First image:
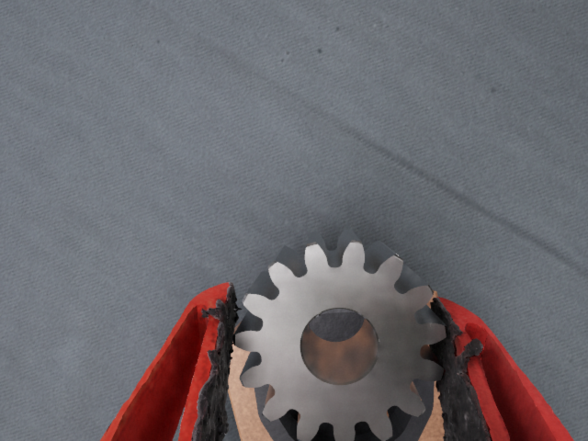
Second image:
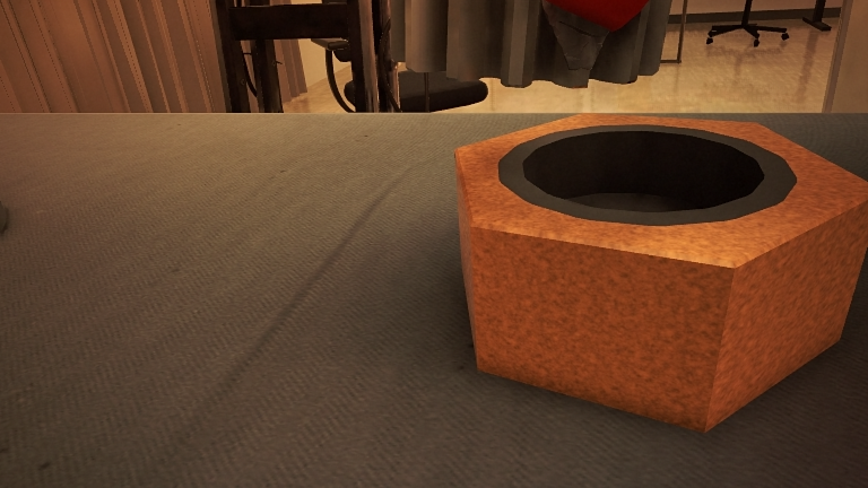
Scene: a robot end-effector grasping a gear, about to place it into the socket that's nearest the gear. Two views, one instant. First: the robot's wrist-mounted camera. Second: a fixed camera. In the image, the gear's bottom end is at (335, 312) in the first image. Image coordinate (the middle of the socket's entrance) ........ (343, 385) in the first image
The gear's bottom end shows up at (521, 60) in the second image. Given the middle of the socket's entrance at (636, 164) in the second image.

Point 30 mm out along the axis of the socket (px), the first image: (353, 427)
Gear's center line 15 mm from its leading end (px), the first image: (337, 330)
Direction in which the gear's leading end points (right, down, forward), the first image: [0.06, -0.06, 1.00]
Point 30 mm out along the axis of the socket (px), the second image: (650, 1)
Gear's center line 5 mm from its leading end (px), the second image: (524, 27)
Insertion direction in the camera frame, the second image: [0.08, 0.88, 0.46]
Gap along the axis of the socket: 24.0 mm
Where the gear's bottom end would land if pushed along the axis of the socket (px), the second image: (522, 195)
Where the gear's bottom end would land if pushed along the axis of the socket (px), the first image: (330, 298)
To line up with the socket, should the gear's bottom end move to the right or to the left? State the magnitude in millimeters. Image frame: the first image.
4.0 mm right
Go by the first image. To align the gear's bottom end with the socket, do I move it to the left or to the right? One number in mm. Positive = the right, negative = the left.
4.0
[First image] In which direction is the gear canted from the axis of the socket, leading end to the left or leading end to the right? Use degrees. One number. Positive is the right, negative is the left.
1
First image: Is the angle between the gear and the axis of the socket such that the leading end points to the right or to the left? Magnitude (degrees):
1° right
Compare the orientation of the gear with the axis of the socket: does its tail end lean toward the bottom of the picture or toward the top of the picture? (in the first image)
Down
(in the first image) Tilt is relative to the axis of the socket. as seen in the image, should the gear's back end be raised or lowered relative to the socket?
it should be raised.
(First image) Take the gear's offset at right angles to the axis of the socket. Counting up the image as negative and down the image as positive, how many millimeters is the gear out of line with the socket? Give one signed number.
-26.1 mm
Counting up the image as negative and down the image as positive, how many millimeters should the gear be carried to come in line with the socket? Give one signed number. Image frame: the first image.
+26.1 mm
